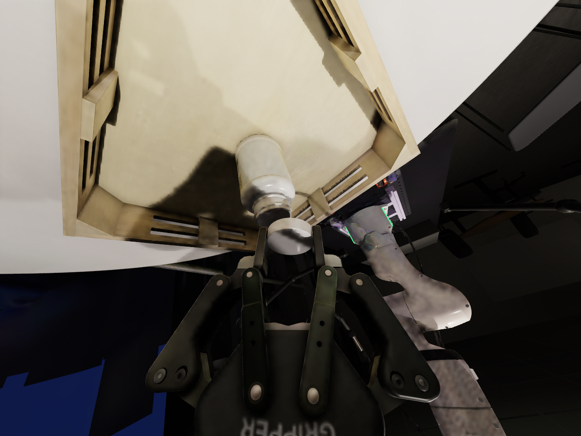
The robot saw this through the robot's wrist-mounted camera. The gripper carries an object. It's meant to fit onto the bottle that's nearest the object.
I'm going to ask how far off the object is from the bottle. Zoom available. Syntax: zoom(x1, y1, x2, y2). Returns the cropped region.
zoom(230, 160, 340, 270)
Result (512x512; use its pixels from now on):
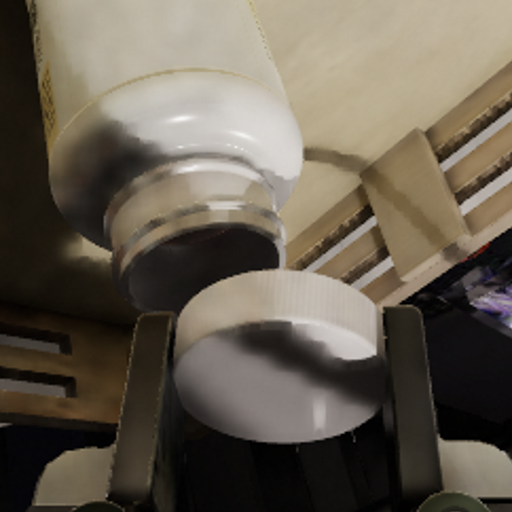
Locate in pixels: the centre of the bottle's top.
x=205, y=274
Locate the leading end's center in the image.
x=281, y=340
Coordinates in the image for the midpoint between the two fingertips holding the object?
x=281, y=337
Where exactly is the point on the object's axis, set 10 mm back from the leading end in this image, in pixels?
x=280, y=383
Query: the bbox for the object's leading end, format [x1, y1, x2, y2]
[176, 268, 388, 398]
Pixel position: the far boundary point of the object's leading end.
x=289, y=398
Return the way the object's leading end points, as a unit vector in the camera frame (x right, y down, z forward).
[0.02, -0.74, 0.67]
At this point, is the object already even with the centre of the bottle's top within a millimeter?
No
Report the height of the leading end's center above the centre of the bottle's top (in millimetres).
20.6 mm
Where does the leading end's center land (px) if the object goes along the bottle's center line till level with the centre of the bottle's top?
x=256, y=253
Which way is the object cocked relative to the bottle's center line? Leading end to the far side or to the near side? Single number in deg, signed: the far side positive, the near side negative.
11.4
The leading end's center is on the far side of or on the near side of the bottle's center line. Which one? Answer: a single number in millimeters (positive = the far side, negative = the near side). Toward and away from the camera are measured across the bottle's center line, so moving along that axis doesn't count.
-2.9
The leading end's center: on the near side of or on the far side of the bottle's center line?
Near side
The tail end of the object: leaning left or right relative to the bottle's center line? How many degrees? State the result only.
Left, 14.1 degrees
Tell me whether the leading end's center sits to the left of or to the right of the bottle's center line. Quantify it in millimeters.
Right, 11.4 mm
